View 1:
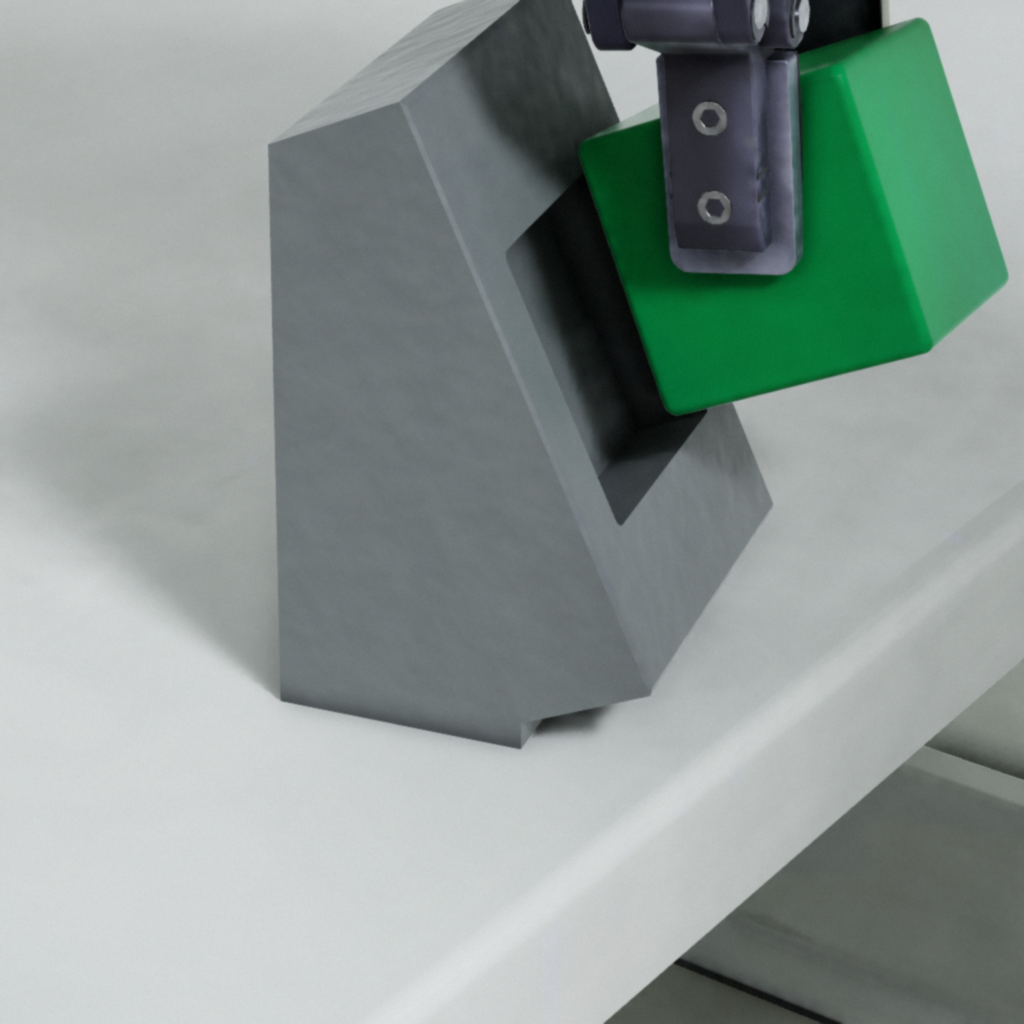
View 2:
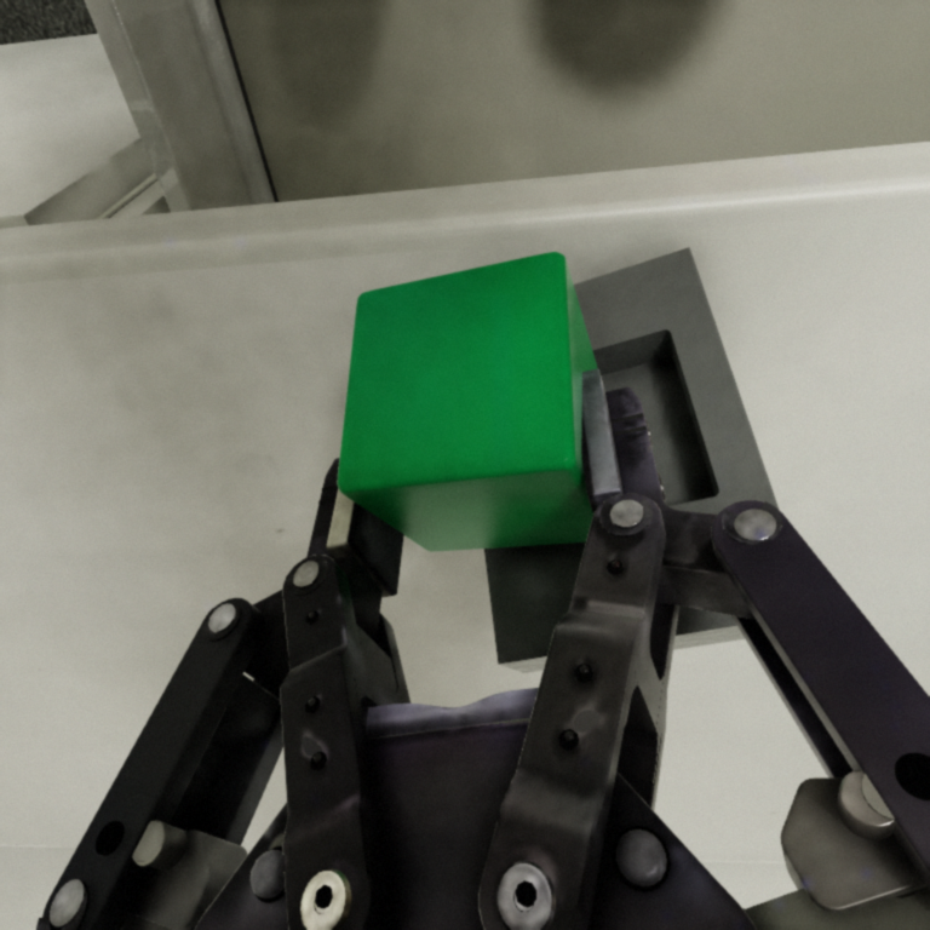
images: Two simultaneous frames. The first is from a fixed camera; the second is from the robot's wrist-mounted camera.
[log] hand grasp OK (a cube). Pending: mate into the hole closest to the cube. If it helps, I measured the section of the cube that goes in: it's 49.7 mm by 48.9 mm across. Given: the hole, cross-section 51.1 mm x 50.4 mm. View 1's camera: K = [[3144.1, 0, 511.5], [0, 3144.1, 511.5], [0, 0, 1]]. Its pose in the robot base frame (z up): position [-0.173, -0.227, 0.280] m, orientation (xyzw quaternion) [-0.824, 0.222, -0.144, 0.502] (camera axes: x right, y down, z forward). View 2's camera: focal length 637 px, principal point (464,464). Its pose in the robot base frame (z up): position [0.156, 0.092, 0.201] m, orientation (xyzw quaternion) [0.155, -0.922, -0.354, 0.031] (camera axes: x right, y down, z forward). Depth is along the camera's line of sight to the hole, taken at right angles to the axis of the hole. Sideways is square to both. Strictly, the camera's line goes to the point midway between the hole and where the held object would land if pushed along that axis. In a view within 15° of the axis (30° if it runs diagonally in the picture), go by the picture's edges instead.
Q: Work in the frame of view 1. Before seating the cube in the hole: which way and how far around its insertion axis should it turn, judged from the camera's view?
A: counterclockwise 8°
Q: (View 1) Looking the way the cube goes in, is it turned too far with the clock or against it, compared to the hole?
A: With it
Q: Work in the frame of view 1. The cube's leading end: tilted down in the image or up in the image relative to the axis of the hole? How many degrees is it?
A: 0°
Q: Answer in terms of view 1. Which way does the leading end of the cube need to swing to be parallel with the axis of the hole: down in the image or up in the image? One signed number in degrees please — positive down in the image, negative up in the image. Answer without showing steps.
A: 0
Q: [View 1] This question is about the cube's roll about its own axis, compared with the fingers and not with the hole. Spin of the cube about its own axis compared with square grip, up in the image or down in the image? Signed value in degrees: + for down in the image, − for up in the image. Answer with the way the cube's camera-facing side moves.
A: -6
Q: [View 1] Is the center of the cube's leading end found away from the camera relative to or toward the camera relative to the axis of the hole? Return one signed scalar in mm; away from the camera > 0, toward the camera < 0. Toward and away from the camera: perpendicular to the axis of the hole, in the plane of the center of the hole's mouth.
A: +21.1
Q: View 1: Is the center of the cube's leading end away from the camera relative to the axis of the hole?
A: Yes
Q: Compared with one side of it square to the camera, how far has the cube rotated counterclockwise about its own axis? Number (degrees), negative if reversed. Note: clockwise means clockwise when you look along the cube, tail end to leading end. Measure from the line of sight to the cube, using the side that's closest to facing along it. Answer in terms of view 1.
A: +7
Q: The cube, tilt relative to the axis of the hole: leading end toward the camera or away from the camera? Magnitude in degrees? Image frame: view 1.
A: 1° away
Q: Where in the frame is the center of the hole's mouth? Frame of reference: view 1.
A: (611,335)
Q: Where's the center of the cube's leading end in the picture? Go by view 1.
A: (671,251)
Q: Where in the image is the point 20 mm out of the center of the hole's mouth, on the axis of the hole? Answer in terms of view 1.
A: (715,307)
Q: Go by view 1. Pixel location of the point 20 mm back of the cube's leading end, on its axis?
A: (772,222)
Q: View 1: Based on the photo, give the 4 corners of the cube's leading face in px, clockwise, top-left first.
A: (571,145), (677,90), (762,347), (664,421)
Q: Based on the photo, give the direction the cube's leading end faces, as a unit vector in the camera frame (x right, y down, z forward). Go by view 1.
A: [-0.85, 0.21, 0.48]
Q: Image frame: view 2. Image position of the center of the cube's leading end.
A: (513,460)
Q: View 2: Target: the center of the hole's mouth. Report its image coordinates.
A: (598,430)
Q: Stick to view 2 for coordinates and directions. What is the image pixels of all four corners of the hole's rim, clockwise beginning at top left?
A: (499,377), (670,327), (720,495), (523,537)
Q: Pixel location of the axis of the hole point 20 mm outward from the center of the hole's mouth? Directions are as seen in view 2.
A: (585,396)
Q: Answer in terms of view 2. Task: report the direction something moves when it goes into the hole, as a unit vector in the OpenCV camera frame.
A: [0.35, 0.37, 0.86]
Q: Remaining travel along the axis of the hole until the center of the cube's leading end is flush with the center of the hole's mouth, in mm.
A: 5.6 mm
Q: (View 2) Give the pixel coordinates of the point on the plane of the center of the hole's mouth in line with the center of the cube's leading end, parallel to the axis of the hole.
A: (519,467)
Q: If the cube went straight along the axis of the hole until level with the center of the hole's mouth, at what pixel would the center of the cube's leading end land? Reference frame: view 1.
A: (643,259)
